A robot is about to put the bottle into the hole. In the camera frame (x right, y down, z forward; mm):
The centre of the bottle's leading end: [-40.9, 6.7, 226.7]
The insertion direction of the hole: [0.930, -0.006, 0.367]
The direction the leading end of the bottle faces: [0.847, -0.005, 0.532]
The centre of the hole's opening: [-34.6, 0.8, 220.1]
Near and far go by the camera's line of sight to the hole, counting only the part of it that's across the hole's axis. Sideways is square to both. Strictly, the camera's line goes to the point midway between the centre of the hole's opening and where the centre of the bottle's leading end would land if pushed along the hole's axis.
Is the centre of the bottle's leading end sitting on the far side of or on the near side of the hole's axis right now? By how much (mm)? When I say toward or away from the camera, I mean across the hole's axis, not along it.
8.5 mm to the far side
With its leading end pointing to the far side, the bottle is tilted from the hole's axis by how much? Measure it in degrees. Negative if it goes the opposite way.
11
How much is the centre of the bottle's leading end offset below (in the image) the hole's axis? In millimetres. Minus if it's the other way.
5.8
